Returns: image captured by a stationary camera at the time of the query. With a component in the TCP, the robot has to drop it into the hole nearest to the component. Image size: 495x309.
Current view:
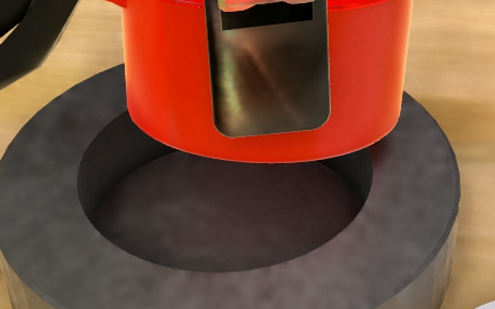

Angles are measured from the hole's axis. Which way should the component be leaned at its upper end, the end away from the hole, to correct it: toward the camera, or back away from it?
Toward the camera
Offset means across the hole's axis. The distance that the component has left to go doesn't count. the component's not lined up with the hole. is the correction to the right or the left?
to the left
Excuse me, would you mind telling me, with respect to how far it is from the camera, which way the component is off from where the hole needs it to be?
Too far from the camera
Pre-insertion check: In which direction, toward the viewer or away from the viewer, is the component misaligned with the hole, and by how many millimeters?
Away from the viewer, 8.6 mm
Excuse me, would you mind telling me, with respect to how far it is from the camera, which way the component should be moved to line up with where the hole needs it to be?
Nearer the camera
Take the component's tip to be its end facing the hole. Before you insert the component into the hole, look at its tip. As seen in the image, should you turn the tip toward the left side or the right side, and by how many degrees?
The right side, 3 degrees
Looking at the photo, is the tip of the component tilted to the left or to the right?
To the left.
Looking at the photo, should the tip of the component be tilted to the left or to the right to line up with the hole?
To the right.
